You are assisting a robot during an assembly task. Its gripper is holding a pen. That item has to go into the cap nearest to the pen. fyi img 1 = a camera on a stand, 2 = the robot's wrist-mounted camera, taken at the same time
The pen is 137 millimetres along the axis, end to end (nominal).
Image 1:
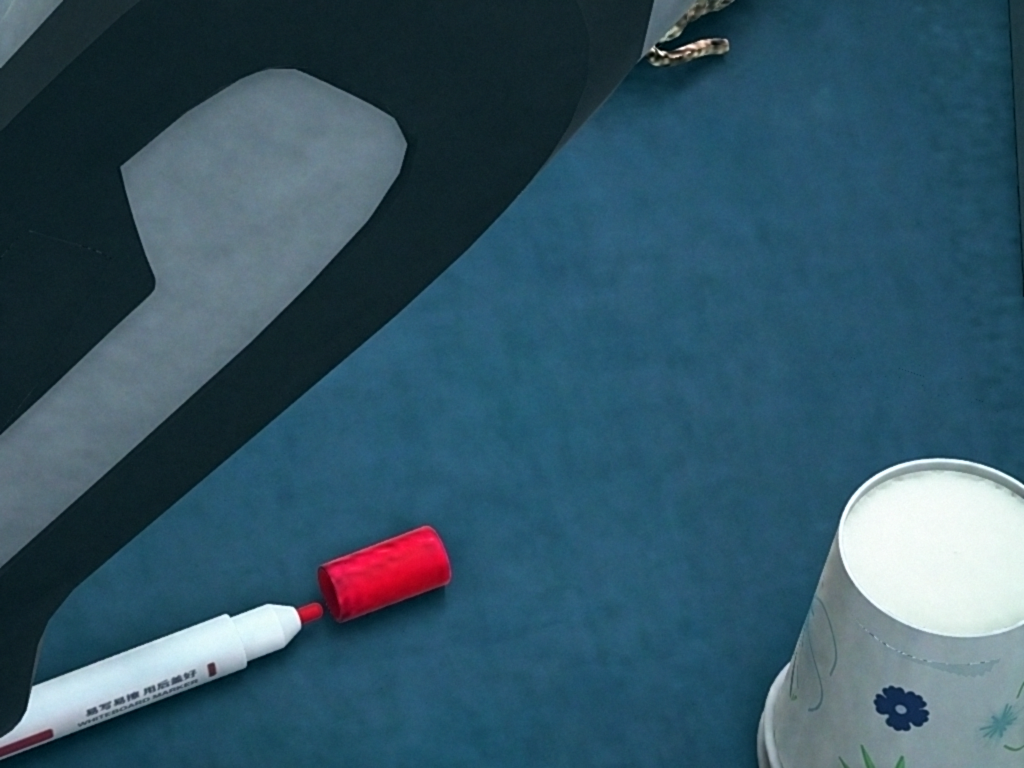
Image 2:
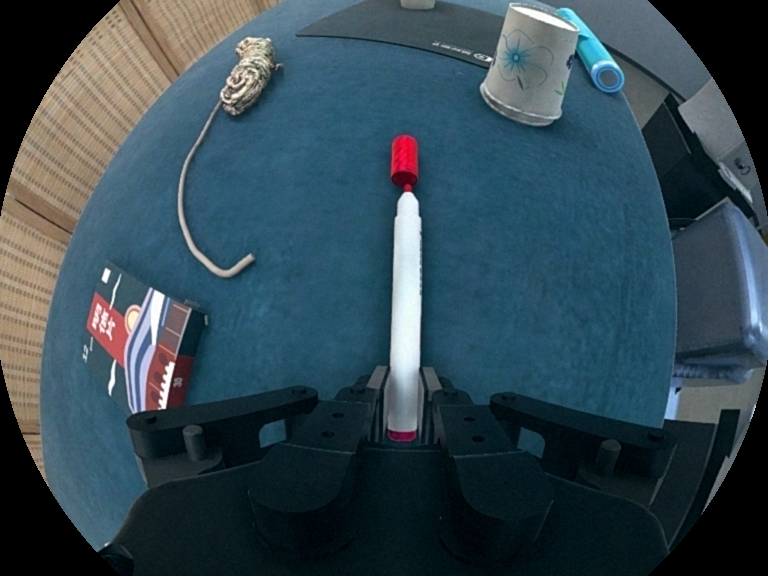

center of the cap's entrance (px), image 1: (329, 594)
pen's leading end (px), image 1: (321, 608)
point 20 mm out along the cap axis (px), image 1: (257, 621)
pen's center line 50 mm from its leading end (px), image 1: (140, 676)
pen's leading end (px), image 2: (407, 185)
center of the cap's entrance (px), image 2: (404, 179)
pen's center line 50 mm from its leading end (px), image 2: (407, 263)
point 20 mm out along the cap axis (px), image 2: (403, 207)
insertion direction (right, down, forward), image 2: [0.05, -0.97, 0.26]
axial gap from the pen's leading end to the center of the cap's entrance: 3 mm
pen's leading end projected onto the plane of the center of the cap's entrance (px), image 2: (408, 181)
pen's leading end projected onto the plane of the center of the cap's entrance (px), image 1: (332, 604)
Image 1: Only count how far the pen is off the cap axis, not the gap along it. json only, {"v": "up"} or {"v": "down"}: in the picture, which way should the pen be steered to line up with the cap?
{"v": "up"}
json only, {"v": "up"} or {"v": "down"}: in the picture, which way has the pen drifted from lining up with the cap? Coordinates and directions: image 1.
{"v": "down"}
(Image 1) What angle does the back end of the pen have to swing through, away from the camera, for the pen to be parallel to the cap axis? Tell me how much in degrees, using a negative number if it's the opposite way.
+0.7
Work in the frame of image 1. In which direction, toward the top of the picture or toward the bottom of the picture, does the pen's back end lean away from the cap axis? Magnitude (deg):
down, 0.1°
